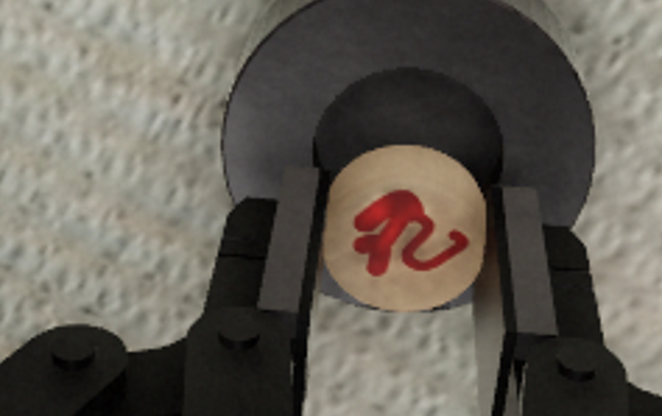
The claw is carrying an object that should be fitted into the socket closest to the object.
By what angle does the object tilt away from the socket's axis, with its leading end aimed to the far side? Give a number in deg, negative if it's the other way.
-6

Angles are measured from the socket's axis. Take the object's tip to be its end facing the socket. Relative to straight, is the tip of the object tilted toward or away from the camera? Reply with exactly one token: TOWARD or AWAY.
TOWARD

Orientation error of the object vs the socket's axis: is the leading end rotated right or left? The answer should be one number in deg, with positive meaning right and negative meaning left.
0

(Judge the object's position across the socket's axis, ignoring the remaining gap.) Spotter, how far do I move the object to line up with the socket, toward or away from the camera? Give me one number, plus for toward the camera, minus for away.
+7 mm
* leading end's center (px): [405, 207]
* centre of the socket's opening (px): [408, 155]
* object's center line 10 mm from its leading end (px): [403, 247]
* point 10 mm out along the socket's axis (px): [407, 187]
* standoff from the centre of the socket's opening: 3 mm
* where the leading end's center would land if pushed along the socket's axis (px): [405, 196]
